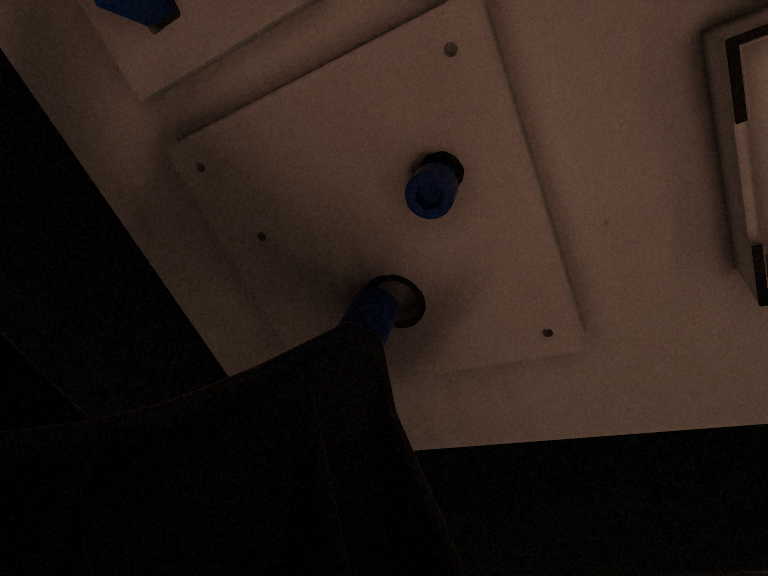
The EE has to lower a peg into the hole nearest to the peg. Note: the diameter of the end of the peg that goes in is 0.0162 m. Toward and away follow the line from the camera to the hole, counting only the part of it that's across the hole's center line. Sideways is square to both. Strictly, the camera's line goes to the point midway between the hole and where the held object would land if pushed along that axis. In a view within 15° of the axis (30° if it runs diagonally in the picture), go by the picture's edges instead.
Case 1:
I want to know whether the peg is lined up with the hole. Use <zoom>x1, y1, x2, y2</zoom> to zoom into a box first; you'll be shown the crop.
<zoom>290, 230, 420, 360</zoom>
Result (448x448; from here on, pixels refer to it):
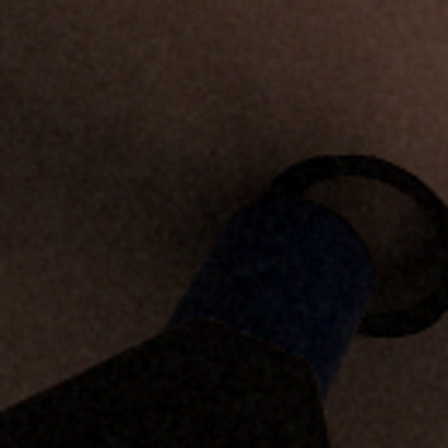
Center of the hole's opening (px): [362, 249]
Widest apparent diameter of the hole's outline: 169 px
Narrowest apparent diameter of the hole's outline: 135 px
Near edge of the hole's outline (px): [395, 187]
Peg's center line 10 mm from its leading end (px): [267, 320]
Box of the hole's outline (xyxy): [281, 176, 444, 319]
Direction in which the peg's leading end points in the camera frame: [0.27, -0.51, 0.82]
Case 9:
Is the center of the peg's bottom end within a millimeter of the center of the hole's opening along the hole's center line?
No
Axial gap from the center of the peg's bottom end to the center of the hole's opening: 4.9 mm
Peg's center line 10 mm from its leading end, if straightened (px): [265, 320]
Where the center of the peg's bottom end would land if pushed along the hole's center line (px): [311, 237]
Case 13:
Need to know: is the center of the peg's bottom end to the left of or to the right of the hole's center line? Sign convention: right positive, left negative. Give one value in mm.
-5.1
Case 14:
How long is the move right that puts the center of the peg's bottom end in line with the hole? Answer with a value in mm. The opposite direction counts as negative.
+5.1
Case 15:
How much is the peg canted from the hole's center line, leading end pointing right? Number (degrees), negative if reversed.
-0.6
